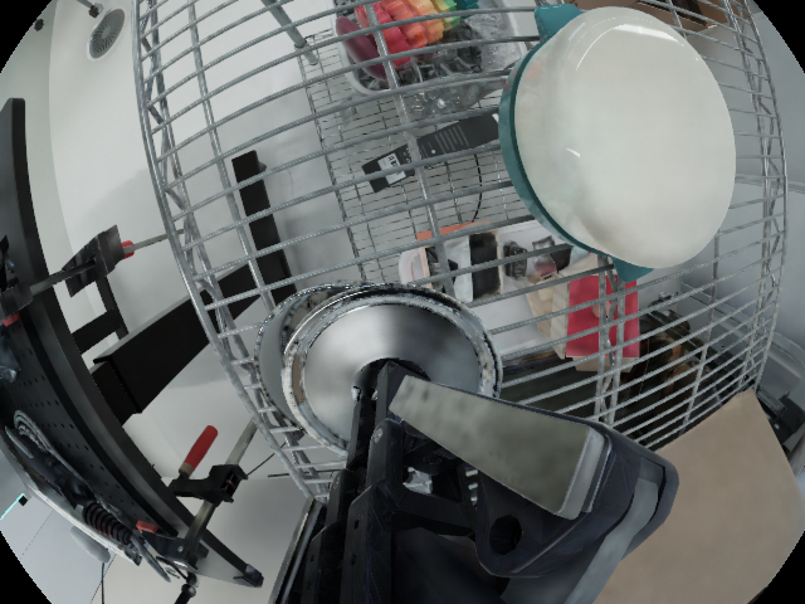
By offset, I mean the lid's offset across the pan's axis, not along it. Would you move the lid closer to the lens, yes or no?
No

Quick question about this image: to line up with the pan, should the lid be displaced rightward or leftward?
It should be displaced leftward.

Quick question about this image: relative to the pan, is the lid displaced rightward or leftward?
It's displaced rightward.

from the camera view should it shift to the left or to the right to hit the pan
to the left
